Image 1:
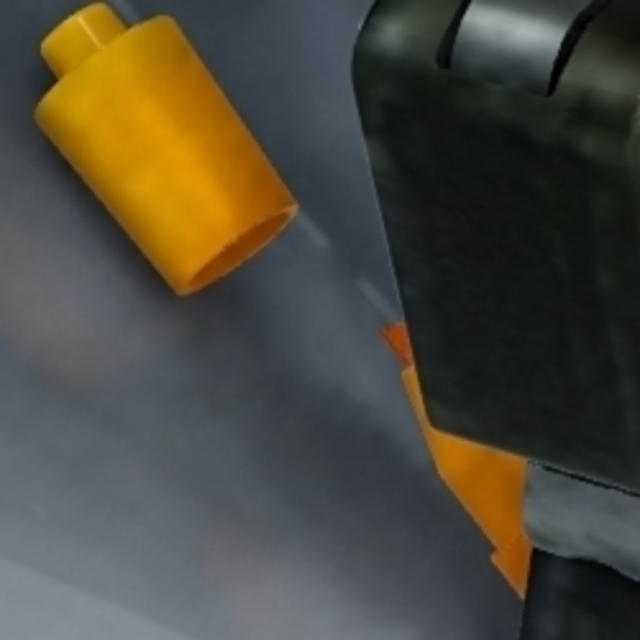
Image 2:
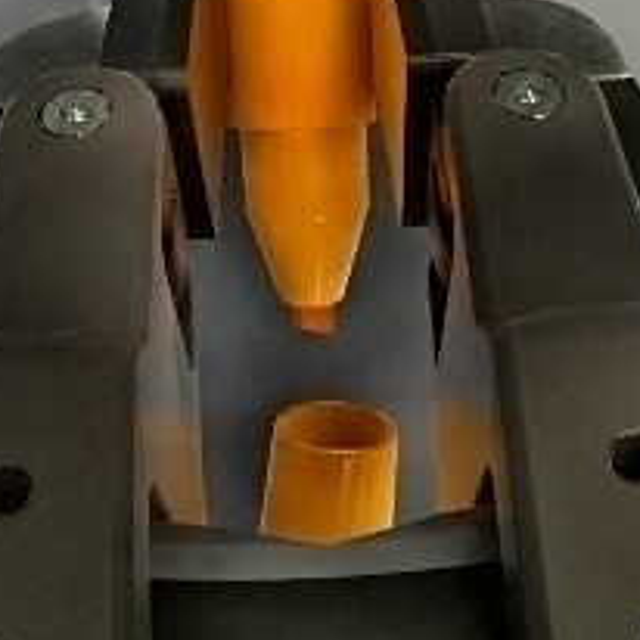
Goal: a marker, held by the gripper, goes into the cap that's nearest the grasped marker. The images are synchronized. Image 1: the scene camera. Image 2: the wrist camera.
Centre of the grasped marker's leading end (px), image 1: [392, 319]
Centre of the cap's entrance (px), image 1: [238, 250]
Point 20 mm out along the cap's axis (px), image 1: [349, 400]
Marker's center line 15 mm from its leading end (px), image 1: [481, 430]
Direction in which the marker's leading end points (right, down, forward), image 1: [-0.63, -0.78, -0.04]
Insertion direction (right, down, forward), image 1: [-0.59, -0.80, 0.09]
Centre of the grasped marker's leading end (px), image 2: [318, 337]
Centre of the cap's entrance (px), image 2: [336, 426]
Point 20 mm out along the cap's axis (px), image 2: [349, 287]
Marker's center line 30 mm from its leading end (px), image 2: [305, 88]
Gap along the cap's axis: 16.0 mm
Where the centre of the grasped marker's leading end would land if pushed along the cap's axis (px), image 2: [308, 452]
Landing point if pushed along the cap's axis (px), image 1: [302, 200]
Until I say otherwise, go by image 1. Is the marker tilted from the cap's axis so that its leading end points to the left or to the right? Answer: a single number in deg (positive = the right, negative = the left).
-2
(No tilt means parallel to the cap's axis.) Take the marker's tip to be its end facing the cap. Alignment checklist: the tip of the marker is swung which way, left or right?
left
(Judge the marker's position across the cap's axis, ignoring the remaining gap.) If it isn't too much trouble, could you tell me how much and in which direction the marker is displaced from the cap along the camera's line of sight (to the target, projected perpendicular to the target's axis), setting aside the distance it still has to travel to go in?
1.5 mm toward the camera
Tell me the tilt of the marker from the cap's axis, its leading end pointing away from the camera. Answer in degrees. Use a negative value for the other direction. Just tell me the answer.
-7
